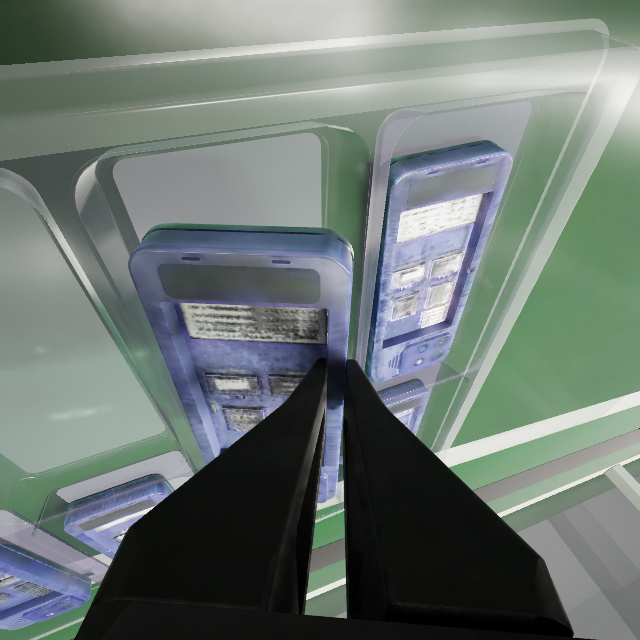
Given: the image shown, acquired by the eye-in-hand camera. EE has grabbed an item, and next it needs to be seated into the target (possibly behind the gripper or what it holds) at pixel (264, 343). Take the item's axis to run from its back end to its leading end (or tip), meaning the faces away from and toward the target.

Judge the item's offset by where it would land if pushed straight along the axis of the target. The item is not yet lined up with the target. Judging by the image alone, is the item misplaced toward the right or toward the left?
Toward the left

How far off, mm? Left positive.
0.9 mm

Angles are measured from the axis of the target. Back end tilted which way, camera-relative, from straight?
Toward the camera.

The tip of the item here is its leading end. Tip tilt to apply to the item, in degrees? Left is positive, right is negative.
+24°

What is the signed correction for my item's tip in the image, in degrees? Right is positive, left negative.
-24°

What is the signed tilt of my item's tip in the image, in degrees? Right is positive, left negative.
24°

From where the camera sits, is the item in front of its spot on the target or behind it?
in front

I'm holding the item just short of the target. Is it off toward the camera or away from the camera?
It's off toward the camera.
